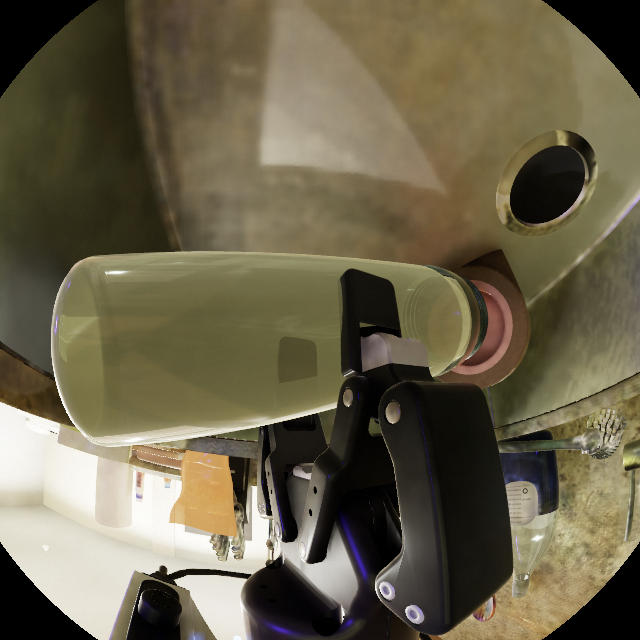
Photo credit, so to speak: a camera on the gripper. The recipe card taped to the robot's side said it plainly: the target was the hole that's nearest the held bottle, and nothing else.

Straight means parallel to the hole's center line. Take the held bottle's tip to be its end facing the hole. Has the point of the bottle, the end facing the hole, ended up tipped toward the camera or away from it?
Toward the camera
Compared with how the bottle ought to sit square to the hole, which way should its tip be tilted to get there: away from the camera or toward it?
Away from the camera
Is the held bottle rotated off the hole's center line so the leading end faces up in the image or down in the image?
Up
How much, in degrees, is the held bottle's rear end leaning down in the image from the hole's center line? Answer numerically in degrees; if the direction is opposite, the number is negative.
12
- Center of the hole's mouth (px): (467, 326)
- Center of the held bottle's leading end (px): (449, 318)
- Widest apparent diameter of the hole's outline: 79 px
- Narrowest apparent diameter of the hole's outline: 70 px
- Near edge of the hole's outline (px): (503, 337)
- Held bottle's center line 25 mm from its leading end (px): (429, 320)
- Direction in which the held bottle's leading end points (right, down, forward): [0.86, -0.06, 0.50]
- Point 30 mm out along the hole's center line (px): (453, 322)
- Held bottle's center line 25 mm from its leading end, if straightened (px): (433, 313)
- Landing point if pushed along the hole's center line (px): (467, 323)
